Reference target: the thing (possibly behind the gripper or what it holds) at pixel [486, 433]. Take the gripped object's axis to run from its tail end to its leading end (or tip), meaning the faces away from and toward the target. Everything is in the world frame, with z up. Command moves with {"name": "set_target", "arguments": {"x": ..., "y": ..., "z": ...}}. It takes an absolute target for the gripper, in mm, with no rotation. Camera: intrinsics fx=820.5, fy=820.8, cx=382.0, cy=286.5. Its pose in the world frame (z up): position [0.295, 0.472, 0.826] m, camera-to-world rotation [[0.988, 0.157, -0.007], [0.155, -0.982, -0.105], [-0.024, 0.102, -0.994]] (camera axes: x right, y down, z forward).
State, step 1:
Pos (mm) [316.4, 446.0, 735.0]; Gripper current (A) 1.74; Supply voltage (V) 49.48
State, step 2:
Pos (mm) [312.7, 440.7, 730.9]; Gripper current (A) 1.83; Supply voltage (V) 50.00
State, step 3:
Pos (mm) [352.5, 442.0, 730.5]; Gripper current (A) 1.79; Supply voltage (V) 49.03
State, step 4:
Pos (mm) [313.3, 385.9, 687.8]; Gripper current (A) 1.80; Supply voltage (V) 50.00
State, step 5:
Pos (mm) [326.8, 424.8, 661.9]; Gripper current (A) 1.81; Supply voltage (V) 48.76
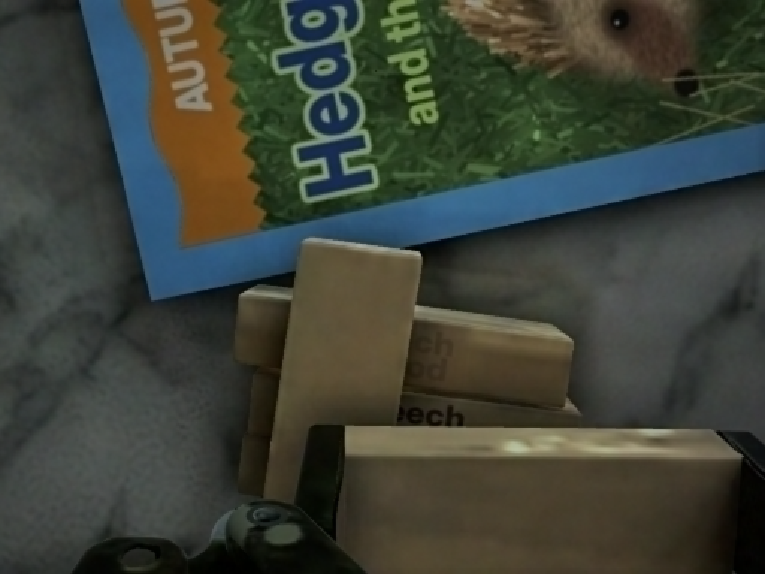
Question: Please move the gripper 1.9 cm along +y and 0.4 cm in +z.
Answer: {"name": "set_target", "arguments": {"x": 326.8, "y": 443.8, "z": 665.9}}

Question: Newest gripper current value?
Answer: 1.81 A

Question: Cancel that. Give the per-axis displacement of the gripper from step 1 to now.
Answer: [10.4, -21.2, -73.1]

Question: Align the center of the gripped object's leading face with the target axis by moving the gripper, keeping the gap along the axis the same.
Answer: {"name": "set_target", "arguments": {"x": 322.1, "y": 428.6, "z": 661.9}}
